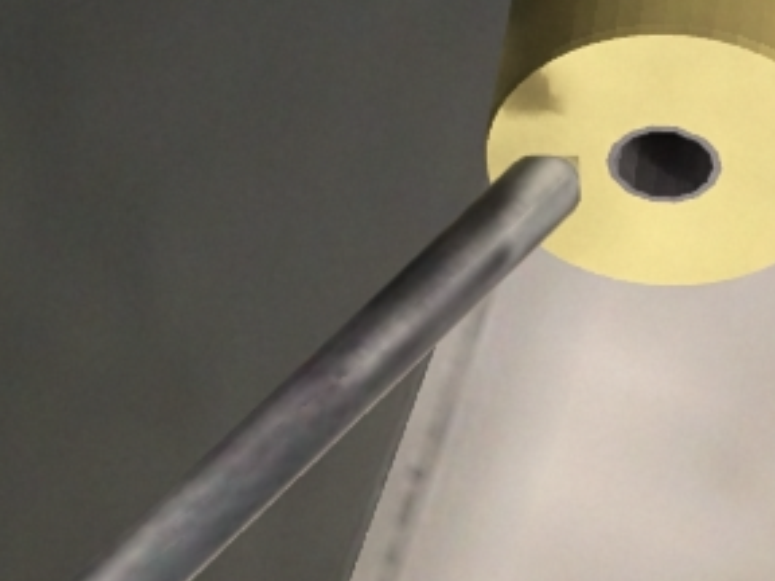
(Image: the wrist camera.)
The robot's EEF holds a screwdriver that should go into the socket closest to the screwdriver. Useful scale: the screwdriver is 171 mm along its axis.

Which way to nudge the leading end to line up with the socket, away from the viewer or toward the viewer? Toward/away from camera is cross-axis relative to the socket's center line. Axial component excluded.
away

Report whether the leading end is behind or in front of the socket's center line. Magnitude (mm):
in front, 2.2 mm

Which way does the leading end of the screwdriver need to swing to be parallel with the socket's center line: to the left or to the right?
left

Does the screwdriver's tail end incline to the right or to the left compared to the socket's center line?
left
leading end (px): [578, 154]
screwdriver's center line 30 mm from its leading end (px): [235, 489]
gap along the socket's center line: 2.3 mm
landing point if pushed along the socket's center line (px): [583, 124]
